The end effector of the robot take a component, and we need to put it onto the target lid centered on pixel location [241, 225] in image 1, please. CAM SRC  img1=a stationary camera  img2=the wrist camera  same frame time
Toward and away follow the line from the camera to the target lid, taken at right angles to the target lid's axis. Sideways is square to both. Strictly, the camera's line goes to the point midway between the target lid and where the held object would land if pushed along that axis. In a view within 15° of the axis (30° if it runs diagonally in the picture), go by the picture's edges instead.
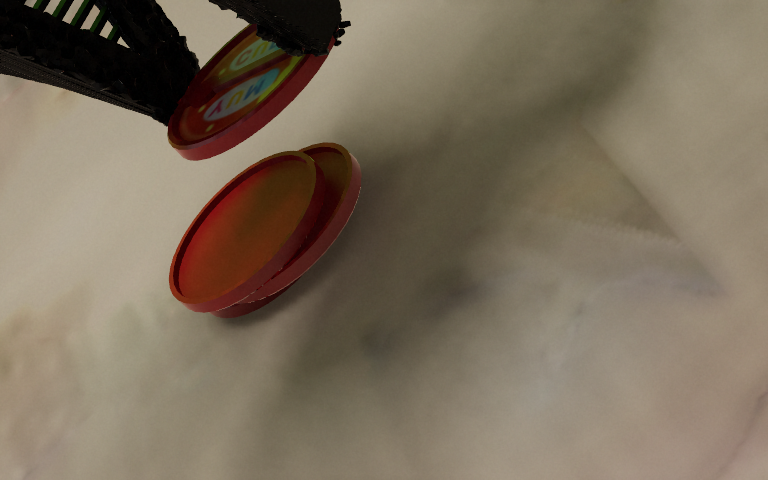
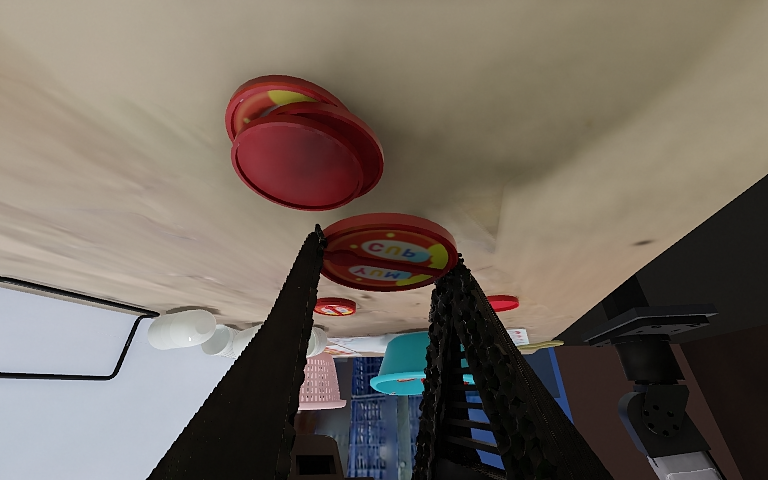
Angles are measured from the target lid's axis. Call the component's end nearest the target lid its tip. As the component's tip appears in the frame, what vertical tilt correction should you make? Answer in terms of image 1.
Tip tilted up
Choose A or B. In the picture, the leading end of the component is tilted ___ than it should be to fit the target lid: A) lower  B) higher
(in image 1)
A
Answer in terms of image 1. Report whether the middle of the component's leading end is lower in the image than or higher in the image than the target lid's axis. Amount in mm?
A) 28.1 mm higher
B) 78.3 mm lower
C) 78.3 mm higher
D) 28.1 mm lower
A
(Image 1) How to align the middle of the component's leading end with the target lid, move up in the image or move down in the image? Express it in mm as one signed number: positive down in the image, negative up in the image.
28.1
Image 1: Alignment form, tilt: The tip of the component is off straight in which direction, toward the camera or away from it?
The tip is off straight by 3° toward the camera.
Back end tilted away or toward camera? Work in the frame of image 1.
away
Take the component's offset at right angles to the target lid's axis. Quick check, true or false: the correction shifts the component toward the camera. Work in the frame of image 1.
False
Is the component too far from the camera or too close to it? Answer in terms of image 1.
Too close to the camera, by 19.5 mm.
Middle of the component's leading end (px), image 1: (257, 82)
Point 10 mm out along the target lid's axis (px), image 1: (214, 201)
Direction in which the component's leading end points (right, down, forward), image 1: [0.61, 0.65, 0.45]
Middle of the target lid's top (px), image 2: (300, 175)
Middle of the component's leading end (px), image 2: (384, 255)
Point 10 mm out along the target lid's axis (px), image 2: (296, 195)
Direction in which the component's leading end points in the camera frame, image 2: [0.00, -0.85, 0.53]
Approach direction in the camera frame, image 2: [0.01, -0.88, 0.47]
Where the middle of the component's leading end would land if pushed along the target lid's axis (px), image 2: (385, 183)
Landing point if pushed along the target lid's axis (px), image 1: (343, 169)
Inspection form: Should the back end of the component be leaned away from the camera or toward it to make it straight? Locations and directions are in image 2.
The back end should be leaned 3° away from the camera.
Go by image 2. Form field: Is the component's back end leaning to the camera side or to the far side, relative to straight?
The back end leans 3° to the camera side.
